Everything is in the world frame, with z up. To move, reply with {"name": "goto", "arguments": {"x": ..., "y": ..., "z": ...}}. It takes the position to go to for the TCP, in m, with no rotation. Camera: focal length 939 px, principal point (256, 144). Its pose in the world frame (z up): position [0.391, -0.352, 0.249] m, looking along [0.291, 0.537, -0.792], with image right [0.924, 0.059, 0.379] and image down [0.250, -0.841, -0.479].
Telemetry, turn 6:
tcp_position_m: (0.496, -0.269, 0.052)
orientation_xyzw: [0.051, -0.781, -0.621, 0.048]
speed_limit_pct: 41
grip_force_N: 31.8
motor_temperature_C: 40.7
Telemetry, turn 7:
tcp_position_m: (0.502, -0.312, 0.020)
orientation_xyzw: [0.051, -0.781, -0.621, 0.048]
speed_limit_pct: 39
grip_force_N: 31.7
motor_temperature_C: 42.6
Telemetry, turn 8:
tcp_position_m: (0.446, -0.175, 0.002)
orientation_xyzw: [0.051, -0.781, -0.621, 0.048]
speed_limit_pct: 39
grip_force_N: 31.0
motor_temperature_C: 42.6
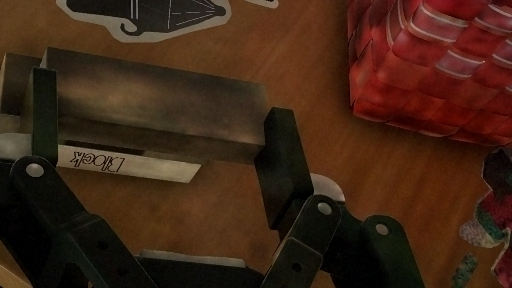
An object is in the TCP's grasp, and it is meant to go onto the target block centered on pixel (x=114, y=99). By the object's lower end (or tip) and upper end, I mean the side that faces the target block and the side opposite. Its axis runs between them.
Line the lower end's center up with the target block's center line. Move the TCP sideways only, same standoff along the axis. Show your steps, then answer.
Now at (0.446, -0.175, 0.002)
Move by (-0.011, 0.009, 0.000)
x: 0.446 - 0.011 = 0.435
y: -0.175 + 0.009 = -0.166
z: 0.002 + 0.000 = 0.002
=> {"name": "goto", "arguments": {"x": 0.435, "y": -0.166, "z": 0.002}}
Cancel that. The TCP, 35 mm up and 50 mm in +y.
{"name": "goto", "arguments": {"x": 0.446, "y": -0.125, "z": 0.037}}
